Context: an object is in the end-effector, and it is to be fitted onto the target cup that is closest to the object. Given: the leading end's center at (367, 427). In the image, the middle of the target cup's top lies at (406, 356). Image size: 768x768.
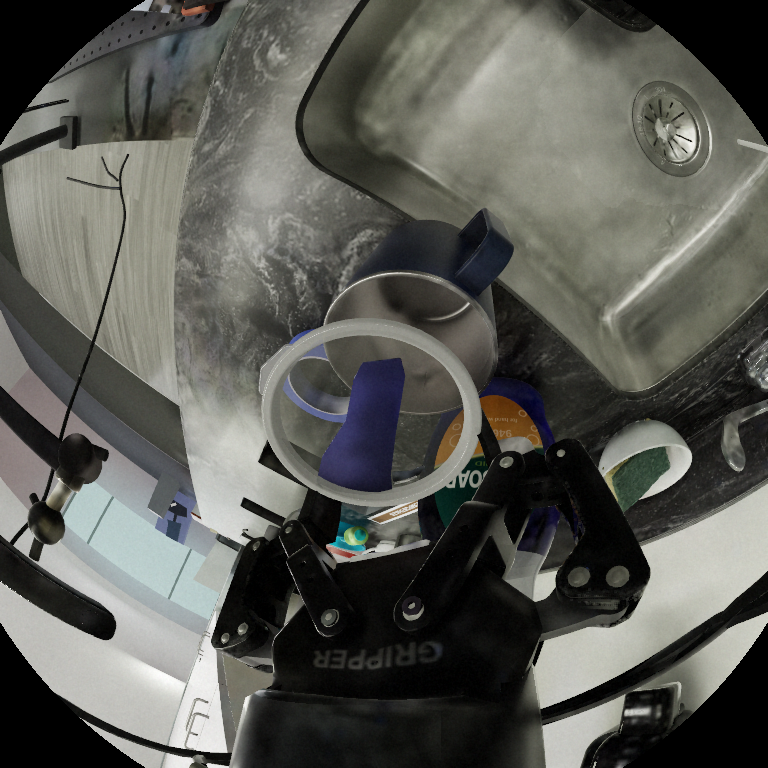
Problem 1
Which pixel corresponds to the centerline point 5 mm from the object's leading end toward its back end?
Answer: (366, 434)
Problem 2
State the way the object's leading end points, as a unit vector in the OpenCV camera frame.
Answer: [0.05, -0.46, 0.89]
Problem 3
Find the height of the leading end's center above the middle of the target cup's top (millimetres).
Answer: 39 mm
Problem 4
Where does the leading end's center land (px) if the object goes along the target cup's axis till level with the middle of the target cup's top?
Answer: (388, 368)
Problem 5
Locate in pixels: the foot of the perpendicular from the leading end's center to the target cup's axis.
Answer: (388, 417)
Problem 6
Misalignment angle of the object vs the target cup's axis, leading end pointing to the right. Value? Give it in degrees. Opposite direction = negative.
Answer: -6
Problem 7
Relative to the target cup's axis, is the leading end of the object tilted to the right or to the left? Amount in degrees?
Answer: left, 6°
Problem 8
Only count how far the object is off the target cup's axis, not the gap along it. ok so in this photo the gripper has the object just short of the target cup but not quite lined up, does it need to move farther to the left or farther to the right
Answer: farther to the right
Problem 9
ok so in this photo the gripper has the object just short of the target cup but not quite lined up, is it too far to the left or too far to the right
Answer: too far to the left
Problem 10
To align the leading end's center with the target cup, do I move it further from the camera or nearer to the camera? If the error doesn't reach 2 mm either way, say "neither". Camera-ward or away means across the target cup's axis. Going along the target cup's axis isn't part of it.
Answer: nearer
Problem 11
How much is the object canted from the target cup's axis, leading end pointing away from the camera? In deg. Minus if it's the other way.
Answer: 20
